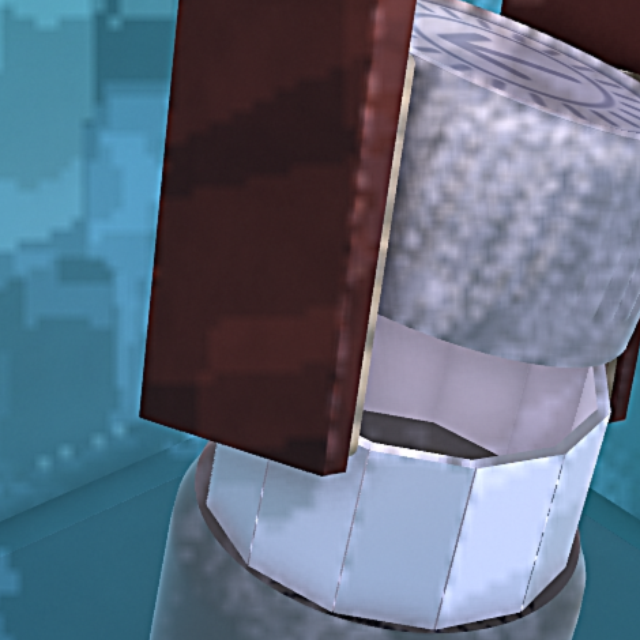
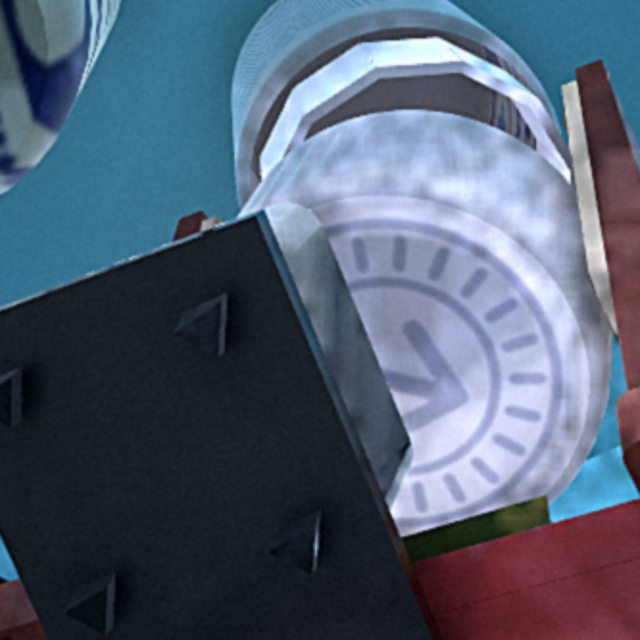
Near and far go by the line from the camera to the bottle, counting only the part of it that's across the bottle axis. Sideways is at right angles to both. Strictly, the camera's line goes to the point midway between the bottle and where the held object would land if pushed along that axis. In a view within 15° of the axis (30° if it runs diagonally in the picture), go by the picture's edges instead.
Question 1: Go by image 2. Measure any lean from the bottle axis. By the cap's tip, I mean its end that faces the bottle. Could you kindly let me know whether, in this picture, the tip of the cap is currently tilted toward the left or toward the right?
The tip is tilted toward the right.
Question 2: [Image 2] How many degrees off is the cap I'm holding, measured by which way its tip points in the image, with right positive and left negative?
14.9°
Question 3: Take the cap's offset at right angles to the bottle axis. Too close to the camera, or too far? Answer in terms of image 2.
Too far.
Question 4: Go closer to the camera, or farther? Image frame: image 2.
Closer.
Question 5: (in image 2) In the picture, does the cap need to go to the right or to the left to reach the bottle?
It needs to go to the right.
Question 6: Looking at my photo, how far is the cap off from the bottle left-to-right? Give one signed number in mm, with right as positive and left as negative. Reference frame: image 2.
-4.8 mm
